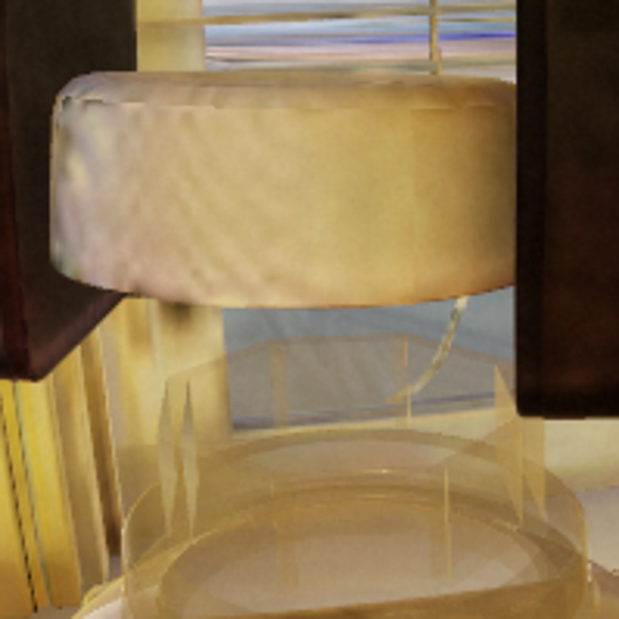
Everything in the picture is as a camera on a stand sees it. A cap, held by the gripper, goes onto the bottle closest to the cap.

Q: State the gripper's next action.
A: Tilt the cap's back end 8° toward the camera, pivoting on its bottom. Shift the cap 2.6 mm right. Then guide it straight on.
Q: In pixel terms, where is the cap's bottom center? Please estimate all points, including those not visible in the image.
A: (297, 262)
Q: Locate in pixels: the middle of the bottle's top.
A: (348, 399)
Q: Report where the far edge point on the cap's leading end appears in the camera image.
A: (298, 228)
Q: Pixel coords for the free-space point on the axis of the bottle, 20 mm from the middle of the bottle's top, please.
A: (335, 72)
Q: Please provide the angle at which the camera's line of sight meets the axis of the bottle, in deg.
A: 67°
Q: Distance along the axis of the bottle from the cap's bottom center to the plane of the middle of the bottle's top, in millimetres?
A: 8.3 mm
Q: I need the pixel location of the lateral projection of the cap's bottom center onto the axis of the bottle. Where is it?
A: (342, 268)
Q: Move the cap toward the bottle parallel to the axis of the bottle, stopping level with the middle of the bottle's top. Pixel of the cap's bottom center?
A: (303, 391)
